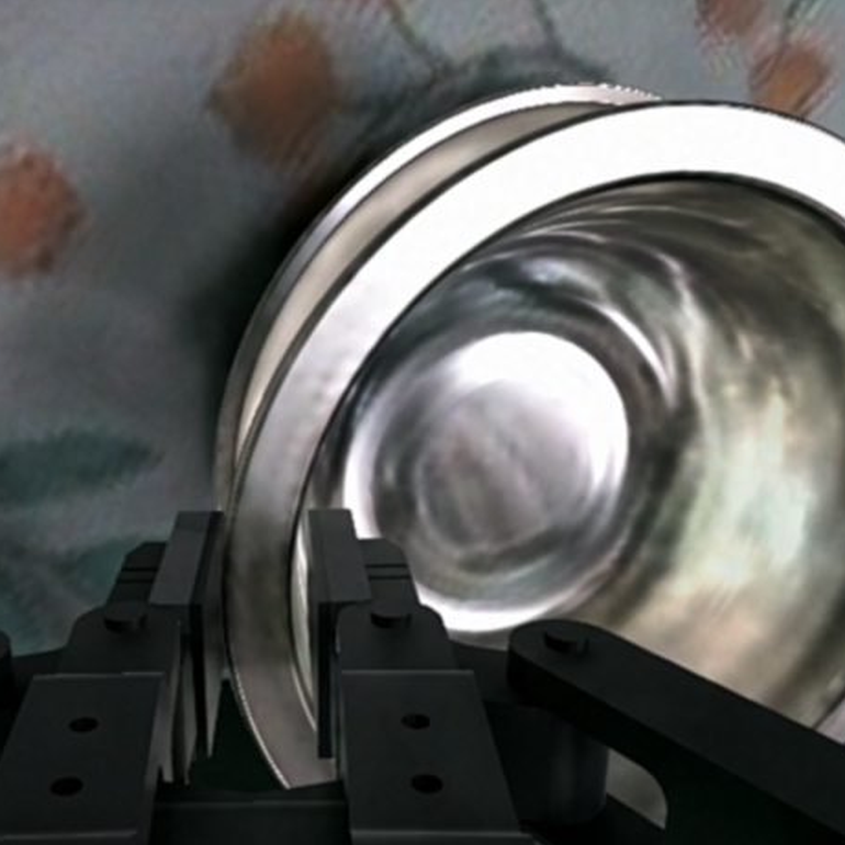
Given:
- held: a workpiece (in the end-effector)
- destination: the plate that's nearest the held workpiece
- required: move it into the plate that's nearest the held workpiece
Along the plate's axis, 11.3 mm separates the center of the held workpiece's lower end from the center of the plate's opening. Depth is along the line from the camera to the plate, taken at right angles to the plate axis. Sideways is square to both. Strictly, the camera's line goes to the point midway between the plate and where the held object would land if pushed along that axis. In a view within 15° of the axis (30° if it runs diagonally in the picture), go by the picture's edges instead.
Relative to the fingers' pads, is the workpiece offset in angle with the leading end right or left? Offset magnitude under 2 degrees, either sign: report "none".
Left
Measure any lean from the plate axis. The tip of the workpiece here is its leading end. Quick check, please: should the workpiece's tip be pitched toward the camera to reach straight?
Yes
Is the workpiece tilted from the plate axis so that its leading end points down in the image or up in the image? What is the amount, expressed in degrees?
Down, 1 degree
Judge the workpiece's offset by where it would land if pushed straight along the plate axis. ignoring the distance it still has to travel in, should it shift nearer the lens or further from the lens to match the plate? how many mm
further from the lens, 11 mm
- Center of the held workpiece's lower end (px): (501, 470)
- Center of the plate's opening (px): (526, 438)
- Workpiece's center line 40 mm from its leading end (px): (615, 542)
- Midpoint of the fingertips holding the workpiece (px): (265, 586)
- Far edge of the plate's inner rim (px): (694, 551)
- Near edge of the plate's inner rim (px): (296, 283)
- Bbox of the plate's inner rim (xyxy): [238, 109, 775, 697]
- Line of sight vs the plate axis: 42 degrees
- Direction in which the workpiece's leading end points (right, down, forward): [-0.25, -0.34, 0.91]
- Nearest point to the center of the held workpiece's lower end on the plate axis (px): (559, 459)
